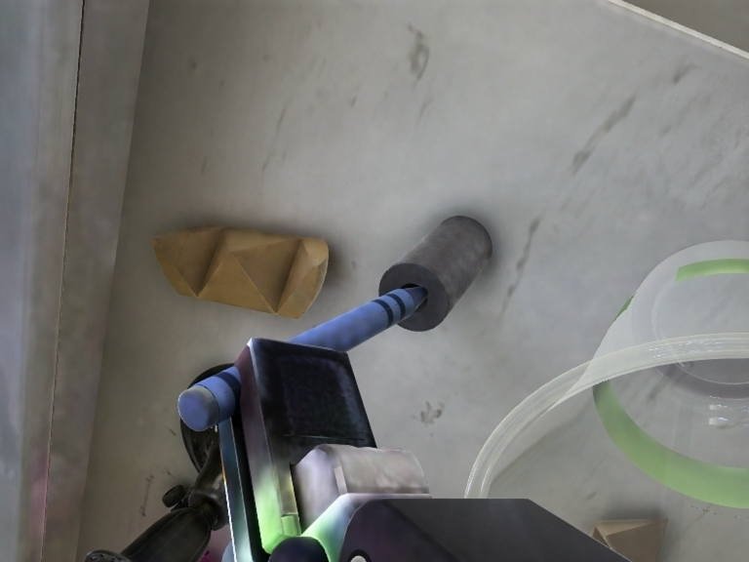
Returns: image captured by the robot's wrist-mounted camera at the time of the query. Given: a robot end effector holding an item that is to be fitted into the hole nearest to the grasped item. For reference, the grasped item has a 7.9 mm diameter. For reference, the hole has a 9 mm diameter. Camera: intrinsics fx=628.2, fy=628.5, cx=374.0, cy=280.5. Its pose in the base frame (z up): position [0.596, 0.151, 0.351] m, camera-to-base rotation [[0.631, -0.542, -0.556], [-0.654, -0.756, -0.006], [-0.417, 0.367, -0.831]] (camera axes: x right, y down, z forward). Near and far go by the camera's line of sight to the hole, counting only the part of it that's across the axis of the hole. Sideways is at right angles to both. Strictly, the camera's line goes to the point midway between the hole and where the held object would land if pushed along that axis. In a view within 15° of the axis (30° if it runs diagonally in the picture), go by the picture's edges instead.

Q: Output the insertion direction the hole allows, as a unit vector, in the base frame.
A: [0.00, 0.00, -1.00]
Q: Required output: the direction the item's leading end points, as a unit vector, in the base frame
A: [0.00, -0.18, -0.98]
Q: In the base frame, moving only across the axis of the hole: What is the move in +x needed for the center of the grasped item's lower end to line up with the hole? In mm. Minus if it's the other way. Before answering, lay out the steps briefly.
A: Move right ≈ -1.1 mm, along [0.13, -0.99, 0.00]
Move away from the camera ≈ 5.2 mm, along [-0.99, -0.13, 0.00]
x: -1.1 × 0.13 + 5.2 × -0.99 = -5.3 mm
Answer: -5.3
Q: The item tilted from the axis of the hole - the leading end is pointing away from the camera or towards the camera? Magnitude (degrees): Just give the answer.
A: 1° away
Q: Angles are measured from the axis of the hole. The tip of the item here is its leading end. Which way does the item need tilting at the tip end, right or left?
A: Left
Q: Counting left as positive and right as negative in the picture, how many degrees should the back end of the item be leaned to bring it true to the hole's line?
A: -10°
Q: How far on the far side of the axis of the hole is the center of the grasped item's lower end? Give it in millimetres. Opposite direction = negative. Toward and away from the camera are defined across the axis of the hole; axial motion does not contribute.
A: -5.2
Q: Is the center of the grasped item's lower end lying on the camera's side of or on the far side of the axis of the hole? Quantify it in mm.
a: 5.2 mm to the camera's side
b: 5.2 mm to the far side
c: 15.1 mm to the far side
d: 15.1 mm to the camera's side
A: a
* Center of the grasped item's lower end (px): (423, 292)
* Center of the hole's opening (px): (412, 298)
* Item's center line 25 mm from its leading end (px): (375, 317)
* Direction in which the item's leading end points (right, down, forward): [0.53, -0.22, 0.82]
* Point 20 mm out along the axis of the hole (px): (383, 328)
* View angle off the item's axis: 31°
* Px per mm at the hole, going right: 3.5
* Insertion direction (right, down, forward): [0.42, -0.37, 0.83]
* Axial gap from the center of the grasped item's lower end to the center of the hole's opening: 2.3 mm
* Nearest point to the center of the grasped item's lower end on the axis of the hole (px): (409, 301)
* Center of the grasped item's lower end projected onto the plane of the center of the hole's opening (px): (426, 289)
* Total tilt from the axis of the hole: 10°
